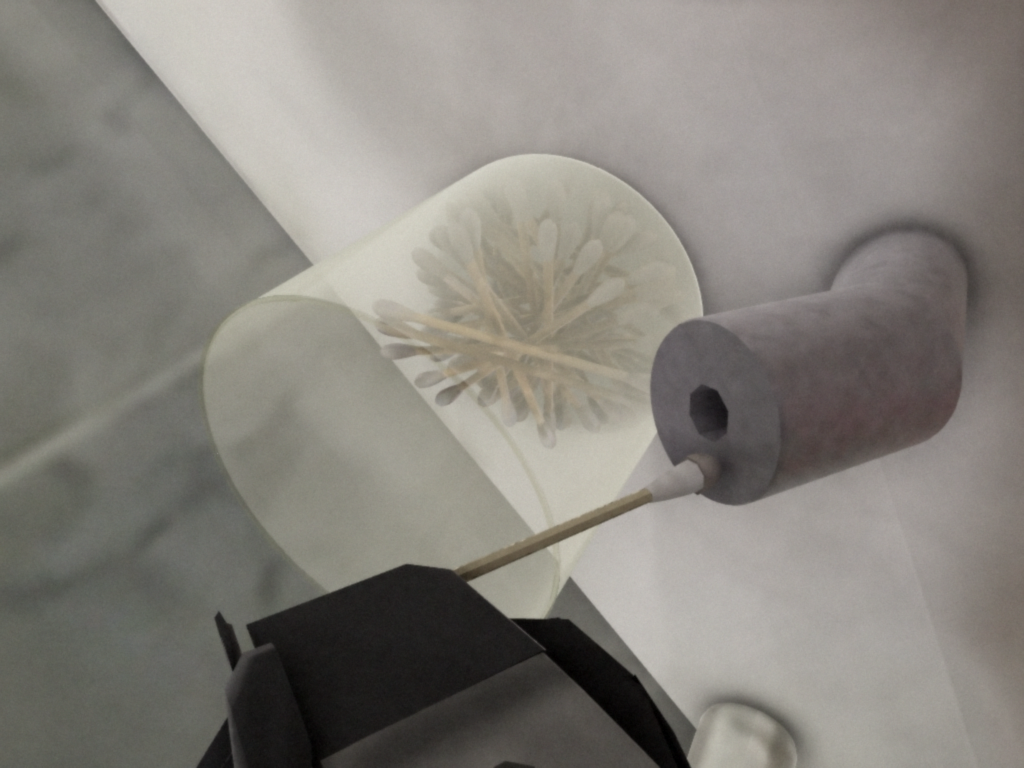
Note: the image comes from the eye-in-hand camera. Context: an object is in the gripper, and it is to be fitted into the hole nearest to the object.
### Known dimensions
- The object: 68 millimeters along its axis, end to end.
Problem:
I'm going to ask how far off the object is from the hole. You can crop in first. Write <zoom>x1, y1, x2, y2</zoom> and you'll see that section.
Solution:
<zoom>480, 340, 790, 650</zoom>
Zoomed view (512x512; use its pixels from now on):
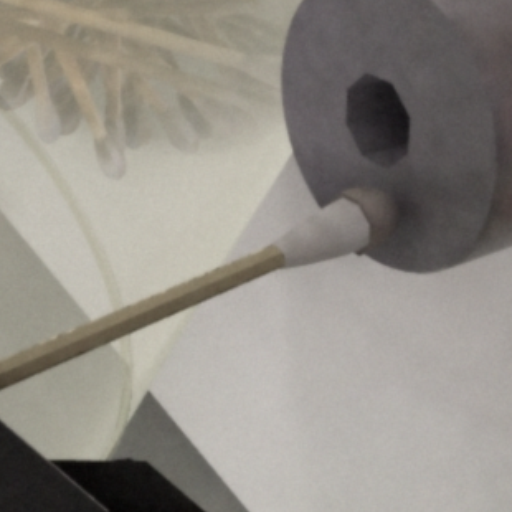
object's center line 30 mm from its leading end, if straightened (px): (92, 300)
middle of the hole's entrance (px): (376, 120)
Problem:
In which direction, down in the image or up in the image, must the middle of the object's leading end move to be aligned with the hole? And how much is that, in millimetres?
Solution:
up, 8 mm
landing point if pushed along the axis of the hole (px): (397, 205)
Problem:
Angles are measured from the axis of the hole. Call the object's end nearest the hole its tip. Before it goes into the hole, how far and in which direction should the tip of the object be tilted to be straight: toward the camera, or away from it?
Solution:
2° toward the camera
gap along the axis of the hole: 1 mm
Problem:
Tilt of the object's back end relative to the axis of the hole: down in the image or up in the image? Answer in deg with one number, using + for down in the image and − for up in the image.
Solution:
+4
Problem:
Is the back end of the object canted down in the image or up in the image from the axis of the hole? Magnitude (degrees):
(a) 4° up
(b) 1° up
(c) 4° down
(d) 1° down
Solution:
c
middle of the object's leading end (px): (389, 207)
